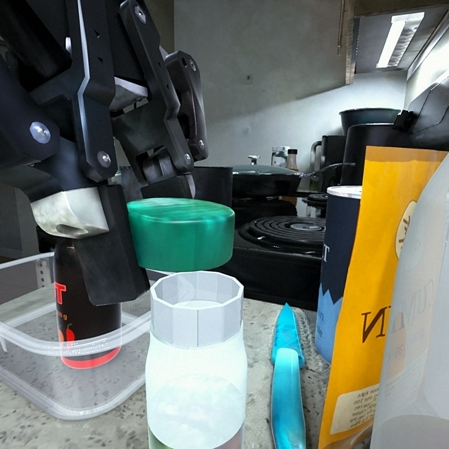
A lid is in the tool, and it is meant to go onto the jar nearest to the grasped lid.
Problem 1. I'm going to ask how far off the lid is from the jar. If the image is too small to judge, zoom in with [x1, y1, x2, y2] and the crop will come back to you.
[80, 180, 280, 380]
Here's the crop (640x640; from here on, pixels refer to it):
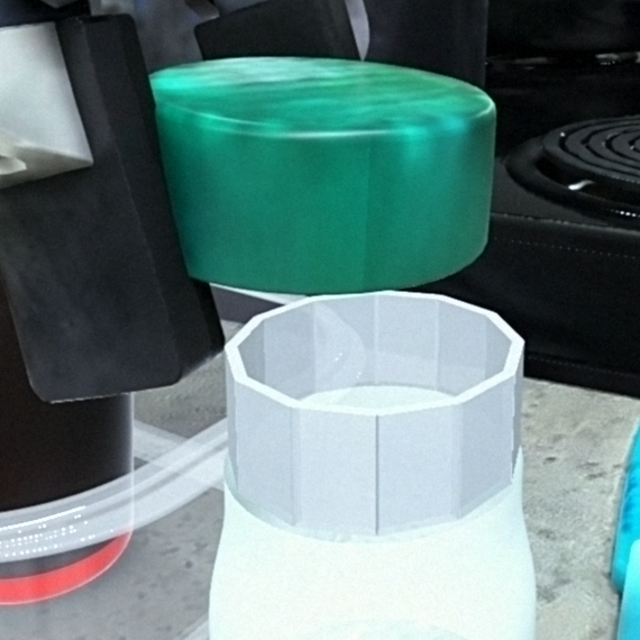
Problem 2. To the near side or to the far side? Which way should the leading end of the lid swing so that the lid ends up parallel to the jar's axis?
near side
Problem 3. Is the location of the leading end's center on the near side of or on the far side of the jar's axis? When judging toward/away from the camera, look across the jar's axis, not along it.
far side
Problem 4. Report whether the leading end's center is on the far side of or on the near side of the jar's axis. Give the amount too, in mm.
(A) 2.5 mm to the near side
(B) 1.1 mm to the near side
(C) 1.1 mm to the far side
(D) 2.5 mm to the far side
D
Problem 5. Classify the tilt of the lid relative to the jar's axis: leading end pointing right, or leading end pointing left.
left
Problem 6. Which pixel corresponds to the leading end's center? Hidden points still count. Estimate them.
(314, 229)
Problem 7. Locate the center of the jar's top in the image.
(376, 343)
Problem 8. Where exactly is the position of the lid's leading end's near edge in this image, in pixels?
(307, 298)
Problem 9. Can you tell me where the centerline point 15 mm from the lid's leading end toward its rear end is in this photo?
(320, 108)
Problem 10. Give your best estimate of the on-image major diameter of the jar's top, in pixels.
298 px
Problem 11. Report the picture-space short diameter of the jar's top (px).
124 px
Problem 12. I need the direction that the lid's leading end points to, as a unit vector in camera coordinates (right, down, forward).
[-0.08, 0.97, 0.23]
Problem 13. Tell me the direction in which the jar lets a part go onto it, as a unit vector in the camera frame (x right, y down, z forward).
[-0.02, 0.98, 0.21]
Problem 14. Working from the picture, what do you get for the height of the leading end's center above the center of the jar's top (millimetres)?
13.9 mm
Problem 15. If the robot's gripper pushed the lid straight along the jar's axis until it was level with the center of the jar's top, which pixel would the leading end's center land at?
(315, 337)
